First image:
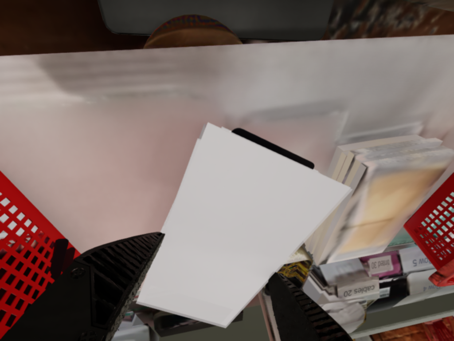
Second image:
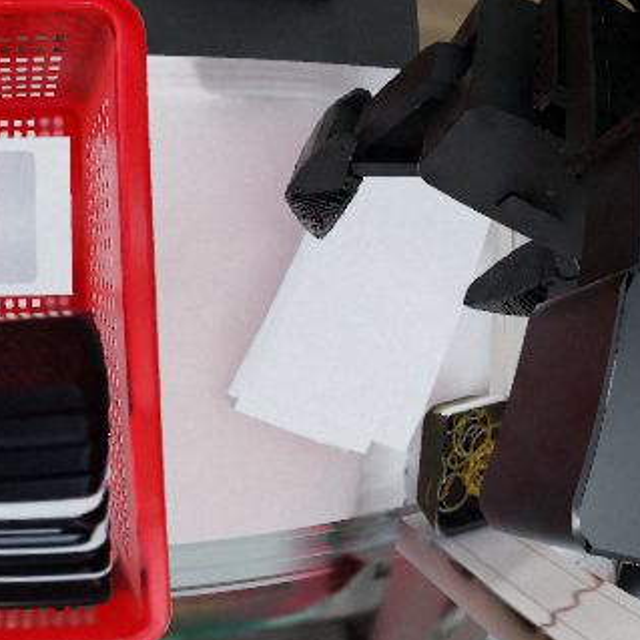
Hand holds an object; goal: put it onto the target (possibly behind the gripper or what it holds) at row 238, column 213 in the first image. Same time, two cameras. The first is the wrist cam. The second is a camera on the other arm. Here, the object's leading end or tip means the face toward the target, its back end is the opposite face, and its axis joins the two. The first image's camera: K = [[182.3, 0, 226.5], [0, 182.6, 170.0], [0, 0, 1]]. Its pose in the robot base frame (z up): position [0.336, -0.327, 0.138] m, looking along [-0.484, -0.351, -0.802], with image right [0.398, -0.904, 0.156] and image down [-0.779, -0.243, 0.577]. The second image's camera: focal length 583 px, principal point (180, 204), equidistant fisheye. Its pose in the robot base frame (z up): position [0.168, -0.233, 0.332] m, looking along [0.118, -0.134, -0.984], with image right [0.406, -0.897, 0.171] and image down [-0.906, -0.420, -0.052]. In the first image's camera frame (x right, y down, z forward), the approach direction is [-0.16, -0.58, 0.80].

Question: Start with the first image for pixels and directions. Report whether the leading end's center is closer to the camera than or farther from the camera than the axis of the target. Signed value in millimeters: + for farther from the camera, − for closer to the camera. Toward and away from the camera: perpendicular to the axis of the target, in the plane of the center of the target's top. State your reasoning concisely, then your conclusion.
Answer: The first image: leading end at (219, 256), target at (213, 238)
The second image: leading end at (395, 265), target at (366, 291)
Let g be the gap along the axis, d the offset away from the first image's camera, and s the offset to the right in the first image
s ≈ 3.3 mm
In the first image it looks 13.5 mm out along the axis: 0.83 g + 0.56 d - 0.01 s = 13.5
In the second image it looks -15.8 mm across the axis (down is positive): 0.97 d - 0.22 s = -15.8
Solving: g = 26.8 mm, d = -15.5 mm
Answer: -15.5

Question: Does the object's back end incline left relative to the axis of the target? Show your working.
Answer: Leading end at (219, 256)
10 mm back along its center line: (218, 269)
If it were straight, that would be at (221, 270)
The difference has a component of 2.7 px left
At about 1.46 px/mm, that's 2.7 / 1.46 = 1.8 mm
Its back end leans asin(1.8 / 10) = 10° that way, so its leading end points right
Answer: yes

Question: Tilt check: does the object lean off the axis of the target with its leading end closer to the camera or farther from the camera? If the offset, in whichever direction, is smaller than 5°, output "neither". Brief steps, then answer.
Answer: If it were straight, the object would be seen about 61° from end-on
It's seen about 52° from end-on
Its back end leans 61 - 52 = 9° closer to the camera, so its leading end points farther from the camera
Answer: farther

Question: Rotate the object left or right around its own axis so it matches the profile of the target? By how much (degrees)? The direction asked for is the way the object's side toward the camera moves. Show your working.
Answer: Across its leading end, its midline runs from (162, 237) to (271, 274)
Matched to the target, that would run from (161, 238) to (272, 273)
So it's rolled about 1° right
Answer: 1° left
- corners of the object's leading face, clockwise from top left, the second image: (374, 90), (507, 155), (404, 451), (251, 390)
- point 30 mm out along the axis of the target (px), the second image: (393, 296)
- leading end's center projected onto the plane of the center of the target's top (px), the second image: (371, 263)
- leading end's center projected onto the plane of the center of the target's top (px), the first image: (215, 226)
